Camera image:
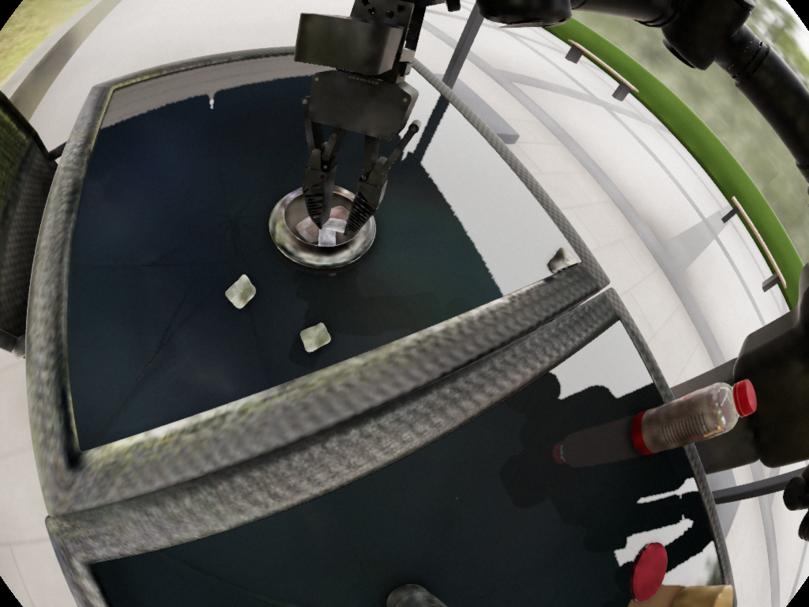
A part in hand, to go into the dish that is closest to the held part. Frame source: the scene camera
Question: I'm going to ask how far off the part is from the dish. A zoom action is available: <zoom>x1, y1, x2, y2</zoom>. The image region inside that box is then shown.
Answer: <zoom>260, 170, 460, 370</zoom>
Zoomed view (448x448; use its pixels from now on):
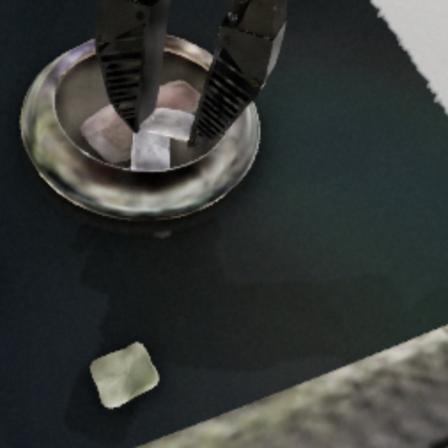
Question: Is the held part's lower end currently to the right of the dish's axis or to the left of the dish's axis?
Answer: Right
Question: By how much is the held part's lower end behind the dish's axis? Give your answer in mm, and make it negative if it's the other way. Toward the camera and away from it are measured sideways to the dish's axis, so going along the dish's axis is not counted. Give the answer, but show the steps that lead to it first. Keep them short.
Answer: Bottom at (171, 126), dish at (144, 98)
Gap along the axis ≈ 10.9 mm
Pushed straight in, it lands at (169, 141)
Its miss has a component of 38.9 px toward the viewer
Scale that way ≈ 1.55 px/mm
Offset = 38.9 / 1.55 = 25.1 mm
Final answer: -25.1
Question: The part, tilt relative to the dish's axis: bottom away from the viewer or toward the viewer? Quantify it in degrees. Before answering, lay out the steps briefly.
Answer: If it were straight, the part would be seen about 41° from end-on
It's seen about 68° from end-on
Its tail end leans 68 - 41 = 27° away from the viewer, so its bottom points toward the viewer
Final answer: Toward, 27°
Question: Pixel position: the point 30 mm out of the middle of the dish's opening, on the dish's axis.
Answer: (150, 54)
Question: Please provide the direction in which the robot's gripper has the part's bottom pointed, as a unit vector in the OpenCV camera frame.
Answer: [-0.29, 0.80, 0.53]
